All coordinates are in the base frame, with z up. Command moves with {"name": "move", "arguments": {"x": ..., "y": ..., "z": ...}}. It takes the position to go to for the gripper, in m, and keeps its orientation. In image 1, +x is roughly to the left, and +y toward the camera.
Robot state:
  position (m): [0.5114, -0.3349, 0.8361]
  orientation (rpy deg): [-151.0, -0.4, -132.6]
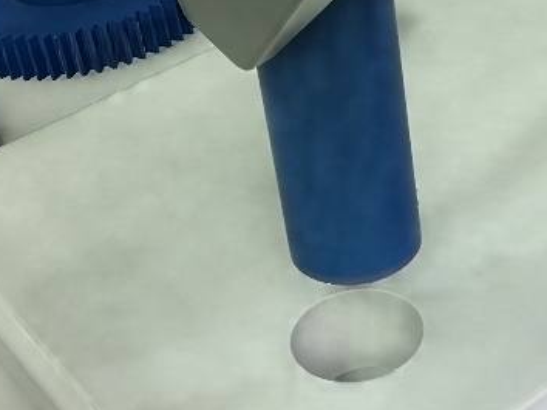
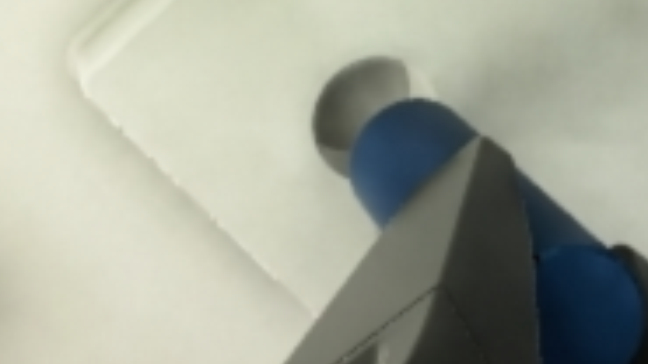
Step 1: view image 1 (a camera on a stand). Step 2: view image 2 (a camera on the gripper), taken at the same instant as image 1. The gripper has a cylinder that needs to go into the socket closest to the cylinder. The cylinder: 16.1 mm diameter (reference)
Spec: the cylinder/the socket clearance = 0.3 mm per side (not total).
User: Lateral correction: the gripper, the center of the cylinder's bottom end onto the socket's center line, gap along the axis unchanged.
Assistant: {"name": "move", "arguments": {"x": 0.5130, "y": -0.3338, "z": 0.8361}}
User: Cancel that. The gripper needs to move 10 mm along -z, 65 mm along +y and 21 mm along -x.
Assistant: {"name": "move", "arguments": {"x": 0.4904, "y": -0.2699, "z": 0.8261}}
